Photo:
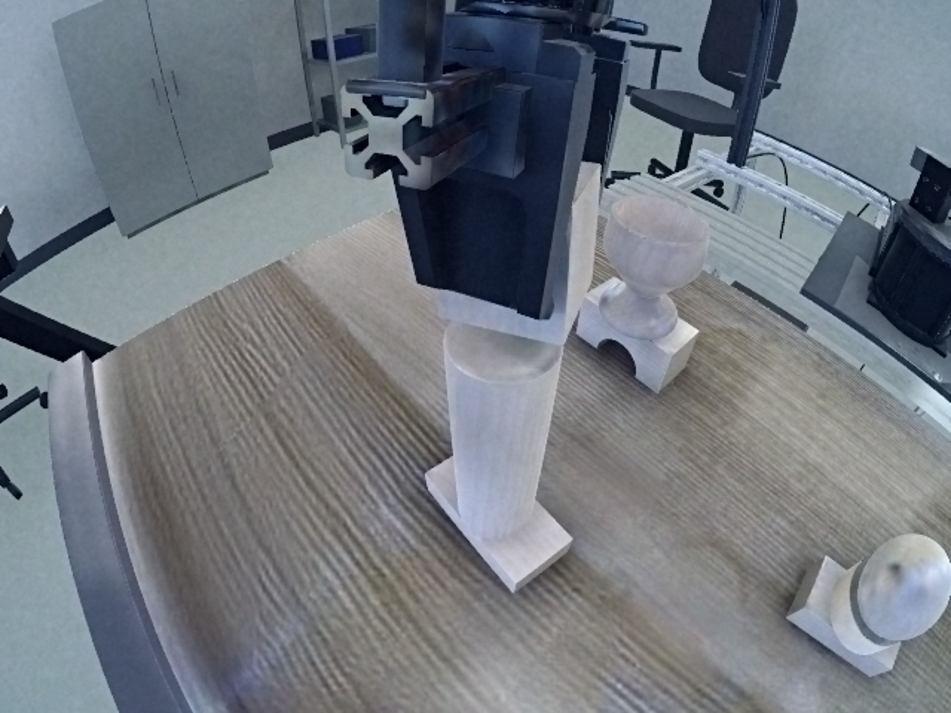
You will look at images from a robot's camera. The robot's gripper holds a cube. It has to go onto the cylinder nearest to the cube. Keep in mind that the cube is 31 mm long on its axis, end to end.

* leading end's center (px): [520, 297]
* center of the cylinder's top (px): [503, 337]
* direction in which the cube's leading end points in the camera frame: [0.05, 0.76, 0.65]
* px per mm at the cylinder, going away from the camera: 2.8
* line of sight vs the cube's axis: 56.8°
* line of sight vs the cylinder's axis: 46.7°
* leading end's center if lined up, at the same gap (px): [504, 310]
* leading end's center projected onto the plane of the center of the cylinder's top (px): [518, 324]

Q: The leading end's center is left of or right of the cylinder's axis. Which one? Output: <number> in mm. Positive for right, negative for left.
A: 3.6

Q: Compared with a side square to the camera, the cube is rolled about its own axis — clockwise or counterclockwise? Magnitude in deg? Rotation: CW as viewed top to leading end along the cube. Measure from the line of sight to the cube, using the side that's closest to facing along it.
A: 19.6° clockwise

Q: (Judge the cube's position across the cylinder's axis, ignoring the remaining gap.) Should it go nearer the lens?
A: Yes

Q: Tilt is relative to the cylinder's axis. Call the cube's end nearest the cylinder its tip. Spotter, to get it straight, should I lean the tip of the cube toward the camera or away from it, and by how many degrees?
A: Away from the camera, 5.1°

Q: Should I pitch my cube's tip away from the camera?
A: Yes.
